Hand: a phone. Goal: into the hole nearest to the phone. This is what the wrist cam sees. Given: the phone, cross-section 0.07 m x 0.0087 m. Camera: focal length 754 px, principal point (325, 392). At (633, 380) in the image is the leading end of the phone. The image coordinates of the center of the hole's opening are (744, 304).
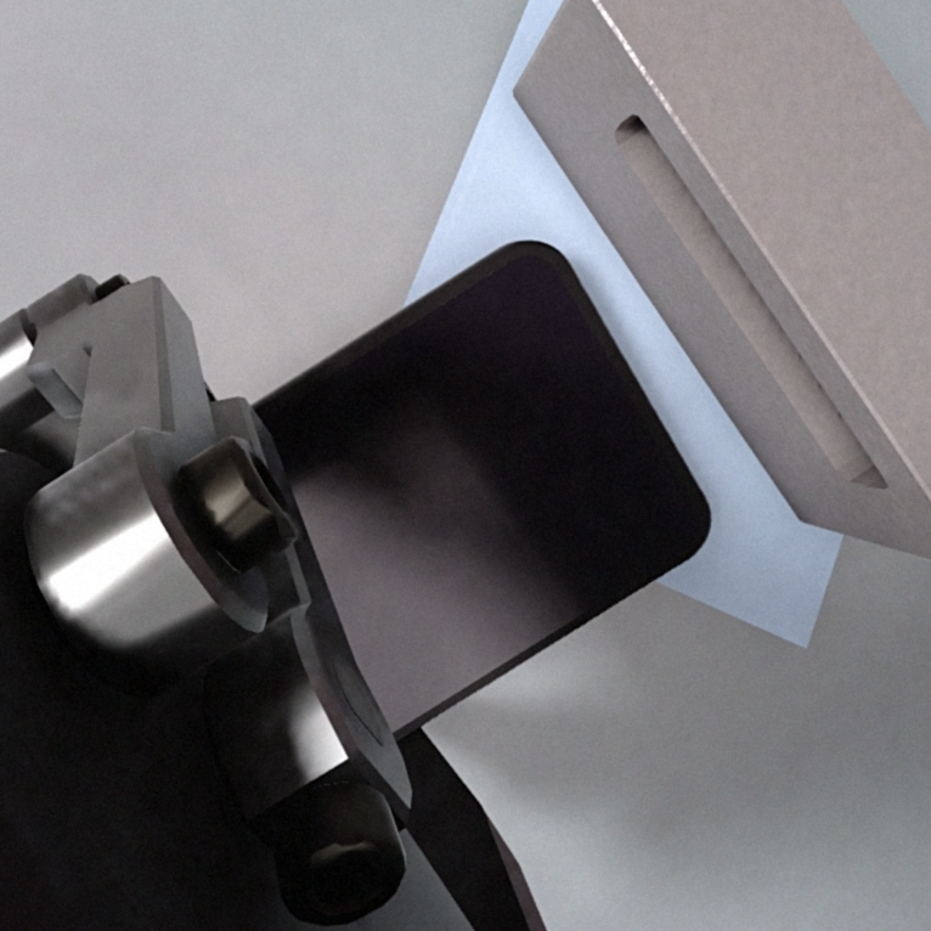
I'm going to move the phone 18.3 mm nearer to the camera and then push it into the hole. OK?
Not yet. Twist the phone 6° anticlockwise, as seen from its back end. Then make that move, and slide it straight in.
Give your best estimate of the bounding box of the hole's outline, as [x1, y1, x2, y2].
[609, 109, 893, 491]
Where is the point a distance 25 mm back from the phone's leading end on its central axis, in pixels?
(521, 450)
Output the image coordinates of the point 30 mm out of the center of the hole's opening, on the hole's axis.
(592, 404)
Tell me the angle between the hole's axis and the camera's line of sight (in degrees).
64
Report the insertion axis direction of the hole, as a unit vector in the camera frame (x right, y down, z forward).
[0.83, -0.56, -0.03]
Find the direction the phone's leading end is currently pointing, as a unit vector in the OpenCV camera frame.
[0.85, -0.53, -0.01]
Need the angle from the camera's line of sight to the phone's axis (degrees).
72
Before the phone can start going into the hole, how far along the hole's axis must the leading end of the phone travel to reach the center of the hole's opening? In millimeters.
16.4 mm
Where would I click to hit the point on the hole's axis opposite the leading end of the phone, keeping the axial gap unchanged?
(661, 359)
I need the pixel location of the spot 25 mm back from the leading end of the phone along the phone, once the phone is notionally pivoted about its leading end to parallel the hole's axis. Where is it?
(523, 453)
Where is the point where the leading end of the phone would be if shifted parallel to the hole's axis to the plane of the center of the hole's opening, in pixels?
(706, 331)
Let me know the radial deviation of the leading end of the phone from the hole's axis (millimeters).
18.3
